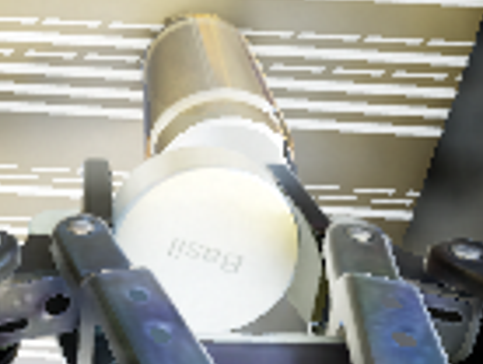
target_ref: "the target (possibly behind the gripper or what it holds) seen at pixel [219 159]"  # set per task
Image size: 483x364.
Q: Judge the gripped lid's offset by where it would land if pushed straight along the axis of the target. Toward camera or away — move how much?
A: 3 mm away from the camera.

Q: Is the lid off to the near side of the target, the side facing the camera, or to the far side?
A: near

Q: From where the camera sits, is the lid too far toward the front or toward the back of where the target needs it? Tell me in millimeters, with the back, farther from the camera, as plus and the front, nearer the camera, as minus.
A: -3 mm

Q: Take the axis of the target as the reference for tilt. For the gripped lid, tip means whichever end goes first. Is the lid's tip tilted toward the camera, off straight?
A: No.

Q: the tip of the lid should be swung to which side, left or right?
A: right

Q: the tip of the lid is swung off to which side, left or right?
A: left

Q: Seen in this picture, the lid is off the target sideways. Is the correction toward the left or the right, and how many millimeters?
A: Toward the right, 10 mm

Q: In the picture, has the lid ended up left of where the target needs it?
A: Yes

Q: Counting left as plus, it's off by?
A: 10 mm
